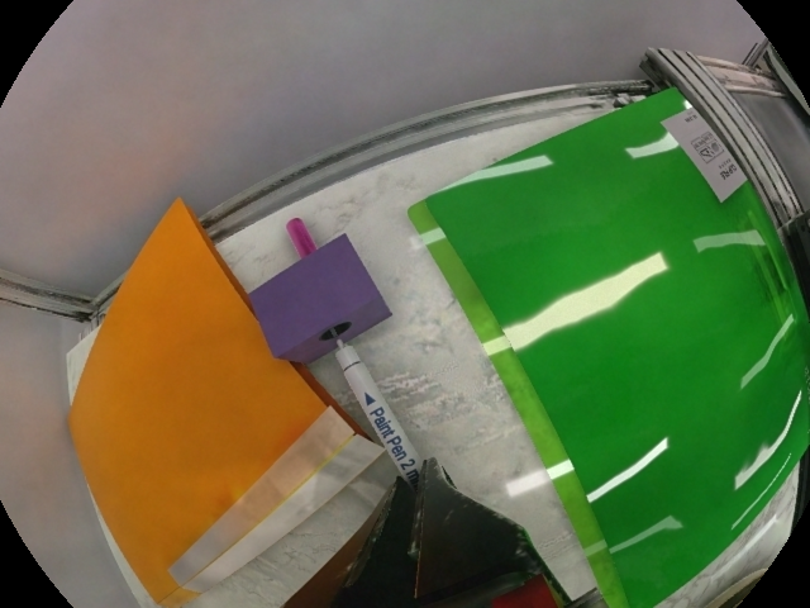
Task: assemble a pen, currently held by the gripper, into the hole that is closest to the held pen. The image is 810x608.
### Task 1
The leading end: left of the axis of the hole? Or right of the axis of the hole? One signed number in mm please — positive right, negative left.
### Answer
-0.5

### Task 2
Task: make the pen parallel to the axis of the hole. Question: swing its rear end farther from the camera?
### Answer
Yes

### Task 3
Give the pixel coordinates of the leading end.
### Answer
(338, 339)

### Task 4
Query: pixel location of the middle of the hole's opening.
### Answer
(335, 331)

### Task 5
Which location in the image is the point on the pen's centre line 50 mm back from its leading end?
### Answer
(398, 446)

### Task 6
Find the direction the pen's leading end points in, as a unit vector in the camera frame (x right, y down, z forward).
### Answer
[-0.51, -0.79, 0.34]

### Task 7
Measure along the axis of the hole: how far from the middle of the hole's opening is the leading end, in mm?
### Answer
3.6 mm

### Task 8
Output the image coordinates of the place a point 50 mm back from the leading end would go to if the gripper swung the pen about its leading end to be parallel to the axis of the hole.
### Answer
(397, 445)

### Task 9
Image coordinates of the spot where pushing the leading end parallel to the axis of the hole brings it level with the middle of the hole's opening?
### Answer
(334, 332)

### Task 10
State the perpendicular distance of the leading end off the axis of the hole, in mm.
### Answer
0.5 mm
